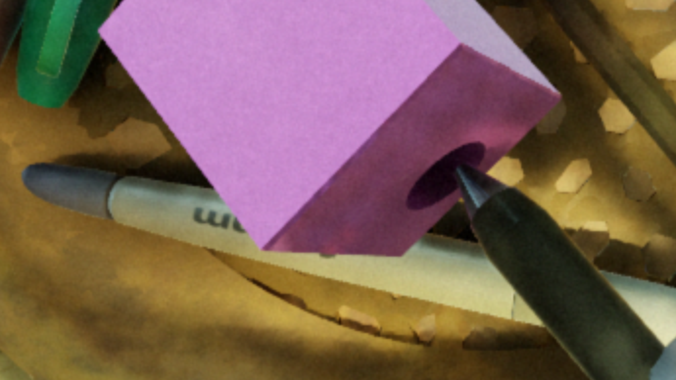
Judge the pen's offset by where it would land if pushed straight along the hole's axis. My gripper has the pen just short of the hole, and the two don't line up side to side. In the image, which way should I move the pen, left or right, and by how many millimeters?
Left, 2.4 mm

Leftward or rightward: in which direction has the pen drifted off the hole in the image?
Rightward
